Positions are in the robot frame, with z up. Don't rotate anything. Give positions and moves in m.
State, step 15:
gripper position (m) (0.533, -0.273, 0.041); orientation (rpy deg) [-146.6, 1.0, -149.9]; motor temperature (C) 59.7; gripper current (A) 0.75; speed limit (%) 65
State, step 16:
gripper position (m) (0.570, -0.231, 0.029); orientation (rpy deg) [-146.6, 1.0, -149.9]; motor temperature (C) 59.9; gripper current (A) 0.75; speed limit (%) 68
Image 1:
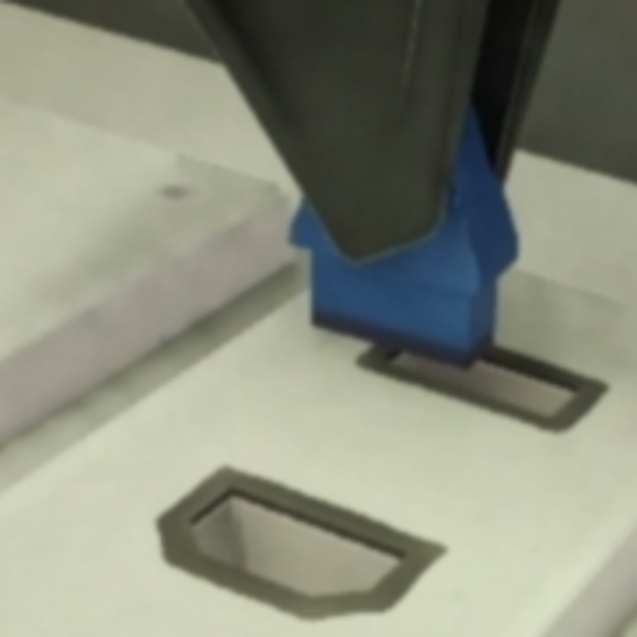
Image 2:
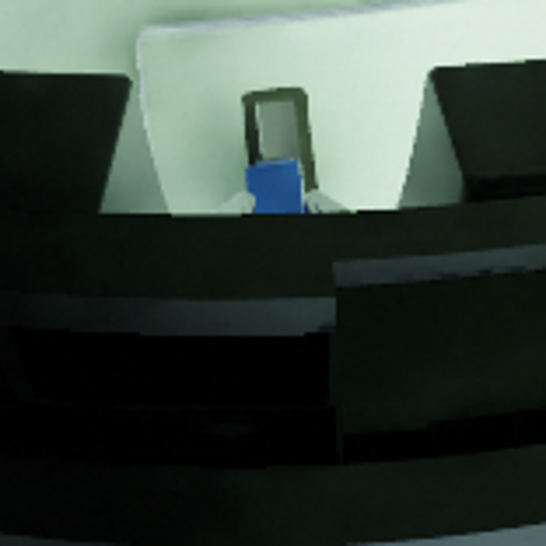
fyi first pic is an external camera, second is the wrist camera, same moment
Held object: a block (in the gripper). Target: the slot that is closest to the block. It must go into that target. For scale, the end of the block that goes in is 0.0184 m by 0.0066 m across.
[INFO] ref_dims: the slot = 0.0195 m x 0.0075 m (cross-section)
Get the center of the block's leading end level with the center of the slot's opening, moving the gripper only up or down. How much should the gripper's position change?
(0.000, 0.000, -0.001)
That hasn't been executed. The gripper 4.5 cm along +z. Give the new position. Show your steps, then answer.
Now at (0.570, -0.231, 0.029)
Move by (0.000, 0.000, 0.045)
x: 0.570 + 0.000 = 0.570
y: -0.231 + 0.000 = -0.231
z: 0.029 + 0.045 = 0.074
Answer: (0.570, -0.231, 0.074)
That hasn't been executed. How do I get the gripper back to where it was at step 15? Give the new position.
(0.533, -0.273, 0.041)
